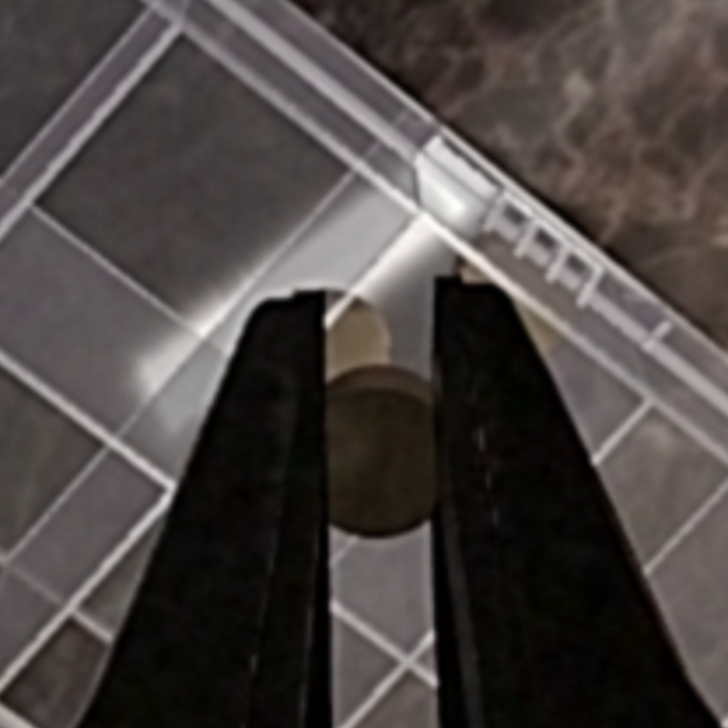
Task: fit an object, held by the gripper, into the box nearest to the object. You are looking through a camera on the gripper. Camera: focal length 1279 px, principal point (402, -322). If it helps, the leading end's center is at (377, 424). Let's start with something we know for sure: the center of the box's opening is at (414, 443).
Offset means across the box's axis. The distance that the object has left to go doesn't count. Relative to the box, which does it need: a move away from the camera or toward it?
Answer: away
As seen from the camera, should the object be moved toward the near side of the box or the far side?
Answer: far
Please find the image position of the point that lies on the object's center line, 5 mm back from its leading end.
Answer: (378, 471)
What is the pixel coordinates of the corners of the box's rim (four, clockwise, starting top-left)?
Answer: (422, 221), (646, 398), (407, 656), (182, 488)
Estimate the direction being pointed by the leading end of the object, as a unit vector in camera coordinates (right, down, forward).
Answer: [-0.03, -0.11, 0.99]
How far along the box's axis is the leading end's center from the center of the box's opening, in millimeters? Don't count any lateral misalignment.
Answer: 5.7 mm
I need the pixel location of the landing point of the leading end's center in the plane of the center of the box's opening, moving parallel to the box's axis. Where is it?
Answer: (376, 375)
